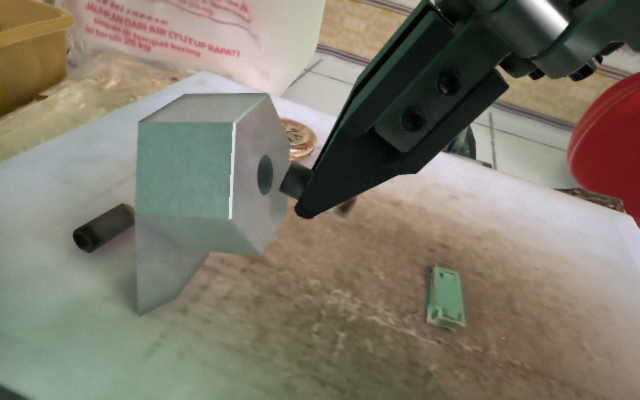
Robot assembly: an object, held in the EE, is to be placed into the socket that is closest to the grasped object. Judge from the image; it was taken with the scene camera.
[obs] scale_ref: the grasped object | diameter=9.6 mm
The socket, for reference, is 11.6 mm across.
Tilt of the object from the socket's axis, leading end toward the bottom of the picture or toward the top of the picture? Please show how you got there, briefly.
Leading end at (285, 175)
20 mm back along its center line: (348, 206)
If it were straight, that would be at (355, 178)
The difference has a component of 28.7 px toward the bottom of the picture
At about 3.62 px/mm, that's 28.7 / 3.62 = 7.9 mm
Its tail end leans asin(7.9 / 20) = 23° that way, so its leading end points toward the top of the picture
=> Up
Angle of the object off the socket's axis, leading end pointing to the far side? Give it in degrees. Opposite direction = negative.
-21
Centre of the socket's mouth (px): (265, 175)
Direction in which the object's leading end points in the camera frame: [-0.90, -0.43, -0.12]
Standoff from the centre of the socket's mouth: 5.9 mm
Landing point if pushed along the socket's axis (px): (265, 174)
